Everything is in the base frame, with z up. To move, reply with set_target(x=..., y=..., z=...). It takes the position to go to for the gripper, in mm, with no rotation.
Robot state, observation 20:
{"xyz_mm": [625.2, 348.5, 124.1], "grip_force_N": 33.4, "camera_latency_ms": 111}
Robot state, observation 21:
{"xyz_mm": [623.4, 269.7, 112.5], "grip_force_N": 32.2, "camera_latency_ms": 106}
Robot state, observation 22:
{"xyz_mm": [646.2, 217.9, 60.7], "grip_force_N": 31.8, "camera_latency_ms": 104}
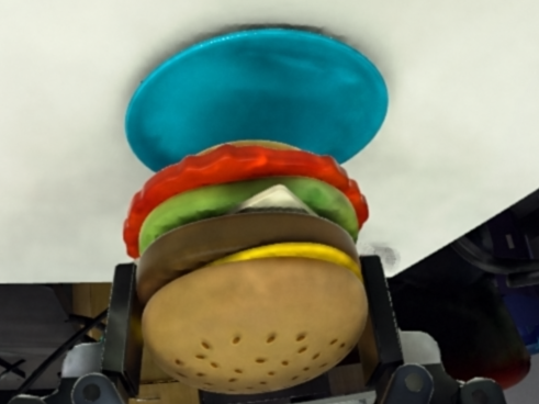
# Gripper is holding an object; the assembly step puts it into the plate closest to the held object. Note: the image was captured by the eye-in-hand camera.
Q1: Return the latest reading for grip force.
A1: 31.8 N
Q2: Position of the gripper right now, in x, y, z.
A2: [646.2, 217.9, 60.7]
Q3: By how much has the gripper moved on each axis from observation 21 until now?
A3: [22.8, -51.8, -51.8]
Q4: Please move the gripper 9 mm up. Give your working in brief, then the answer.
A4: Now at [646.2, 217.9, 60.7]
Move by [0.0, 0.0, 9.0]
x: 646.2 + 0.0 = 646.2
y: 217.9 + 0.0 = 217.9
z: 60.7 + 9.0 = 69.7
Final answer: set_target(x=646.2, y=217.9, z=69.7)
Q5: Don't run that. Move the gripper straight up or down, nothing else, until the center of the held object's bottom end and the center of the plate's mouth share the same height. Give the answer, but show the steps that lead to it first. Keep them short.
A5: Now at [646.2, 217.9, 60.7]
Move by [0.0, 0.0, -29.7]
x: 646.2 + 0.0 = 646.2
y: 217.9 + 0.0 = 217.9
z: 60.7 - 29.7 = 31.0
Final answer: set_target(x=646.2, y=217.9, z=31.0)
